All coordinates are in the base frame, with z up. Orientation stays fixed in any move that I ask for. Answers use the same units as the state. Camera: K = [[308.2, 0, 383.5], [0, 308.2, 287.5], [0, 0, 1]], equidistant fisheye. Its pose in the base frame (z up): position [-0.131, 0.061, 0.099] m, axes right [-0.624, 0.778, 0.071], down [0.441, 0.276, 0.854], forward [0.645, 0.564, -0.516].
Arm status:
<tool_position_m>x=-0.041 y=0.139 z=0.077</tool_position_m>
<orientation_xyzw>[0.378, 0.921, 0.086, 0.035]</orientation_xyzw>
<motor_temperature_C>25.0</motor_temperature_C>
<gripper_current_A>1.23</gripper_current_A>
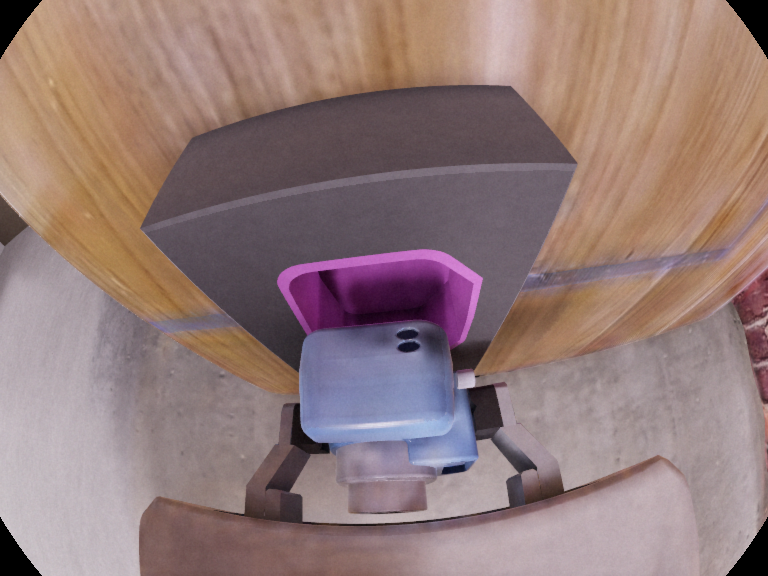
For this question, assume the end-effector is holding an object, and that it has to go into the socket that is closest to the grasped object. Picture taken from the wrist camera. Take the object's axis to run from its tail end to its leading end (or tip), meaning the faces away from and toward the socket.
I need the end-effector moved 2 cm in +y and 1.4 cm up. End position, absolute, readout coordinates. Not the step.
x=-0.041 y=0.159 z=0.091
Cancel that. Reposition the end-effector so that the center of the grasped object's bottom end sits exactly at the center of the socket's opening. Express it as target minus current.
x=-0.012 y=-0.010 z=-0.015
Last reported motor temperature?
25.0 C
